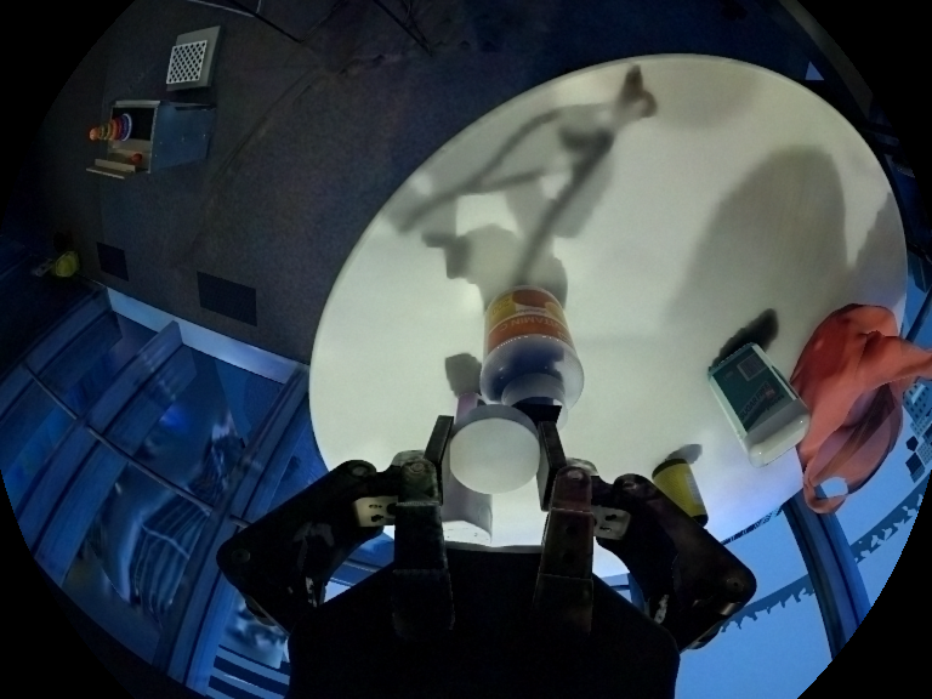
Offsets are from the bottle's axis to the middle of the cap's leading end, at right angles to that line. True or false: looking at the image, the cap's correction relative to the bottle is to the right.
True

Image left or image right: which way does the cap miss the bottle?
Image left

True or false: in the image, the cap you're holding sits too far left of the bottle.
True

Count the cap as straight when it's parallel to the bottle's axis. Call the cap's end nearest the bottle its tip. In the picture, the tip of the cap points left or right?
left

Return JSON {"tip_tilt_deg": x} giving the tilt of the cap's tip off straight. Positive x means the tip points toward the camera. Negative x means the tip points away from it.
{"tip_tilt_deg": -21}

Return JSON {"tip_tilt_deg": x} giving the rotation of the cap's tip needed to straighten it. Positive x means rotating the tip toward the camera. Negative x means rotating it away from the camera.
{"tip_tilt_deg": 21}
